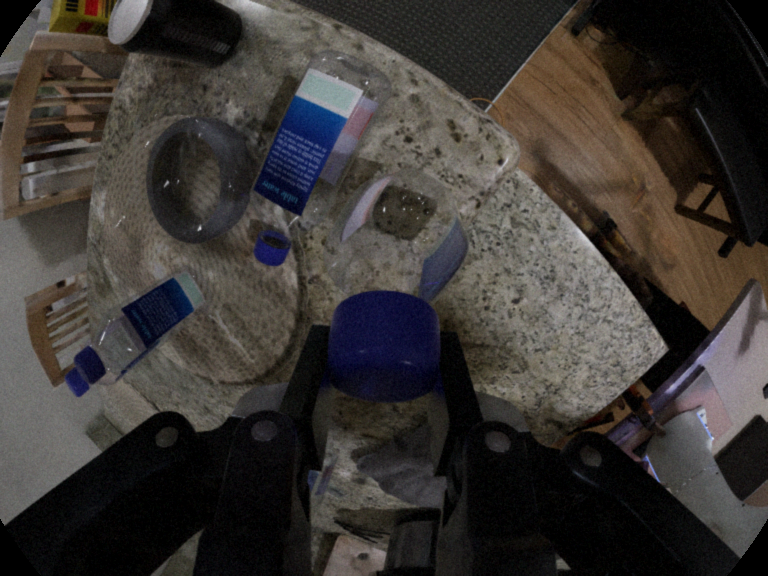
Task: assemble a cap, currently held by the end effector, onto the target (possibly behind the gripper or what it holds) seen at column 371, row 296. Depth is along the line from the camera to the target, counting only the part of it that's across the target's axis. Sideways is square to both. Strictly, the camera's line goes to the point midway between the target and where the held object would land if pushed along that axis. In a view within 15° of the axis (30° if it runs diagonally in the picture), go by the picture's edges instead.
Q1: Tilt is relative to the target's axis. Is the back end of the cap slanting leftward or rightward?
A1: It slants rightward.
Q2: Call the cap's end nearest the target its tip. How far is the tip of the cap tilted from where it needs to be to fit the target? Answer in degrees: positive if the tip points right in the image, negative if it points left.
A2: -14.4°
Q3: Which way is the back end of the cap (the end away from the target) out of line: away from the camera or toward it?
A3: Away from the camera
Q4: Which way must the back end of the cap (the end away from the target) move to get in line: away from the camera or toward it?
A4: Toward it
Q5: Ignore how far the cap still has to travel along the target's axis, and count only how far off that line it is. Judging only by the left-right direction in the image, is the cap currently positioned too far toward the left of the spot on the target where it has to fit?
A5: No
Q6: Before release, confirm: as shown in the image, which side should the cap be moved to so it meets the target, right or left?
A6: Left
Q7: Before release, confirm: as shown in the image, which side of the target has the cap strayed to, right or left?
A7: Right
